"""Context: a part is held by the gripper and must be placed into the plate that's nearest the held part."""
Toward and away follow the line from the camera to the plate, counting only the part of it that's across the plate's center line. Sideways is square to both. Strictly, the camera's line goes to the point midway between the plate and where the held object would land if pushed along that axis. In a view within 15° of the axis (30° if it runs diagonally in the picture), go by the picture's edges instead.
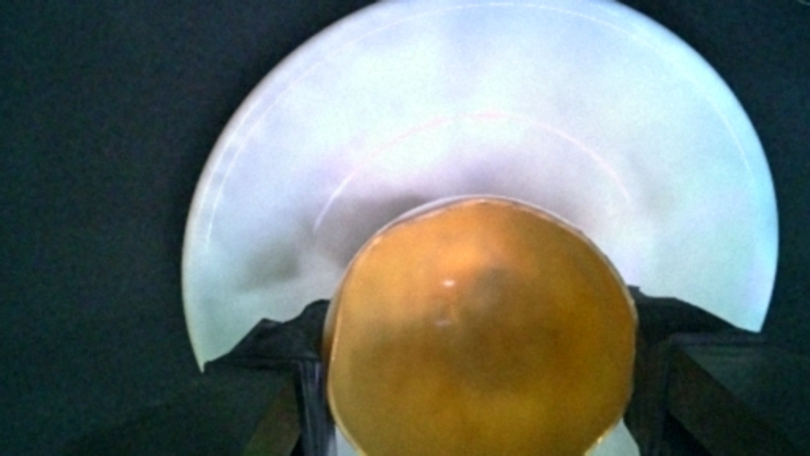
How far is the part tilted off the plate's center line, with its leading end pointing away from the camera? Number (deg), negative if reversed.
10

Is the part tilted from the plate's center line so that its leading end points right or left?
Left

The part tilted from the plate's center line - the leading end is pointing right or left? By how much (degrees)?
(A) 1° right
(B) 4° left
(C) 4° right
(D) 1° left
B

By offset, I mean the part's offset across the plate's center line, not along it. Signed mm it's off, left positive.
6.4 mm

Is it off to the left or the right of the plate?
left
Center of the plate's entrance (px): (485, 289)
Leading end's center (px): (448, 299)
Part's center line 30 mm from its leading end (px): (484, 360)
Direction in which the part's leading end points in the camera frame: [-0.12, -0.20, 0.97]

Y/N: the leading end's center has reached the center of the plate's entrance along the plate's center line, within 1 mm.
Yes
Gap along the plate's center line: 0.3 mm
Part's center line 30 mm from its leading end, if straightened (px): (483, 398)
